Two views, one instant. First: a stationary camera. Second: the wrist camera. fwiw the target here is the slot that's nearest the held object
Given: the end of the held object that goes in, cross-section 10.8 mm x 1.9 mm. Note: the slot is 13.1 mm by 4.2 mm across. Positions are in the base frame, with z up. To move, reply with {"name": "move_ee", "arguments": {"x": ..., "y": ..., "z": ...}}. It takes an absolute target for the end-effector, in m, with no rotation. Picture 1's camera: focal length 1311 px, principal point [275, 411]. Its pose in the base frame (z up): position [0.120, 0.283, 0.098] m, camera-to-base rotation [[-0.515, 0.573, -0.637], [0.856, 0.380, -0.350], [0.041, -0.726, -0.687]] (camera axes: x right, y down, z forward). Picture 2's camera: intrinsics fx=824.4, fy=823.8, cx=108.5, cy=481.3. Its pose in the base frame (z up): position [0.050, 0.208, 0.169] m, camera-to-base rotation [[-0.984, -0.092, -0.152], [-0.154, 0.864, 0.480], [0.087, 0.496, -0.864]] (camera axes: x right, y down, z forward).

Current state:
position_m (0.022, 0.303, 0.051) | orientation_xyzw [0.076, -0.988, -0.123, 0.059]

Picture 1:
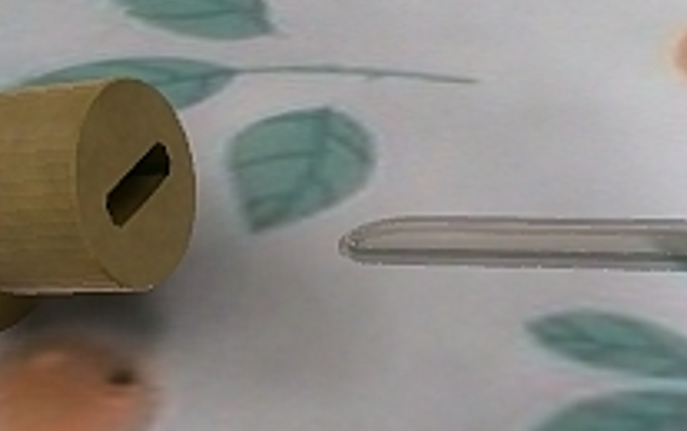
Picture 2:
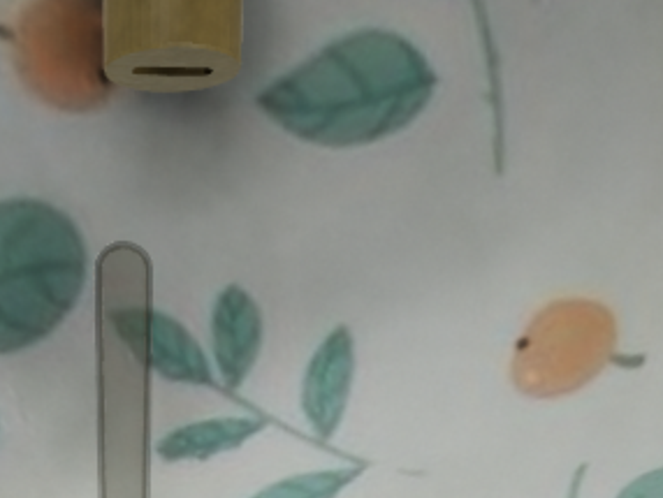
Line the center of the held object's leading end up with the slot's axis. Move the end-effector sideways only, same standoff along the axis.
{"name": "move_ee", "arguments": {"x": 0.014, "y": 0.301, "z": 0.054}}

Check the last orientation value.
[0.076, -0.988, -0.123, 0.059]
